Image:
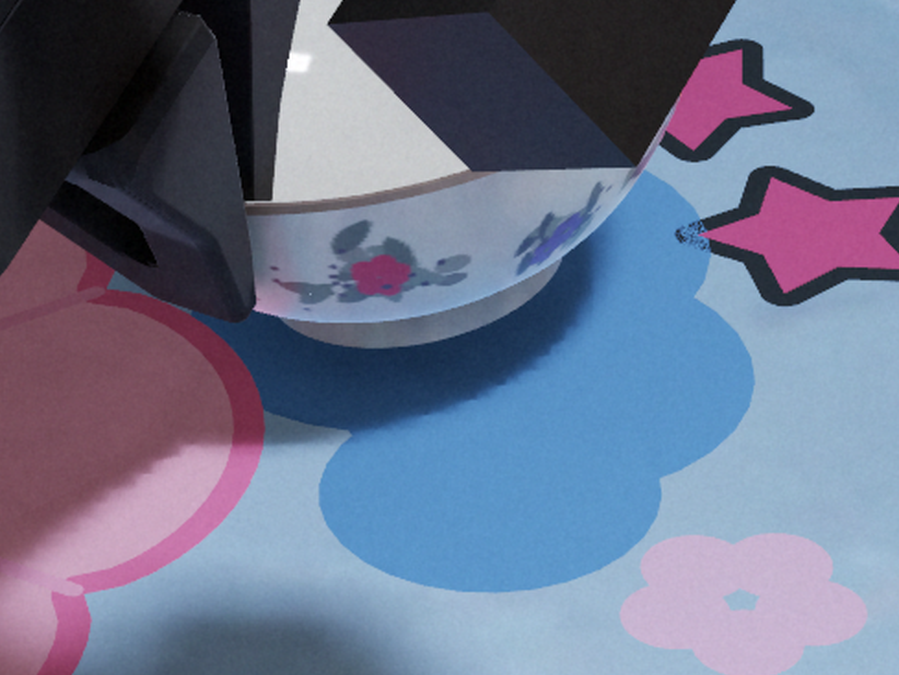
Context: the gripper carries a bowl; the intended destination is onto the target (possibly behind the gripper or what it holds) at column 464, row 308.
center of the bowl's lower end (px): [415, 263]
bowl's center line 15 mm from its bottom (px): [395, 165]
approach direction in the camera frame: [0.03, 0.83, 0.56]
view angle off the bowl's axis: 59 degrees
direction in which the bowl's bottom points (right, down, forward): [0.19, 0.82, 0.54]
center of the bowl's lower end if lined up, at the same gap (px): [463, 269]
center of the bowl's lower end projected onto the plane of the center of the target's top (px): [416, 302]
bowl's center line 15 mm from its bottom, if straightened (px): [413, 164]
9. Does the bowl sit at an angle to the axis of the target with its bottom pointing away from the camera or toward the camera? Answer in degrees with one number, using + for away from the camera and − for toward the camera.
-1
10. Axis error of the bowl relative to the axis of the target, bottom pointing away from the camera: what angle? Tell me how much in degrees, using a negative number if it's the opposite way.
-1
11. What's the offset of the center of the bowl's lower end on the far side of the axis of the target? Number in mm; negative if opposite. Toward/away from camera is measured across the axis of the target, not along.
1.7
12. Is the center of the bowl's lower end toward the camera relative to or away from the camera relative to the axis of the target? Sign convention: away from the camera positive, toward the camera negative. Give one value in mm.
1.7
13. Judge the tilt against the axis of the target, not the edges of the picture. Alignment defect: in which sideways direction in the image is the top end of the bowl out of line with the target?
Left
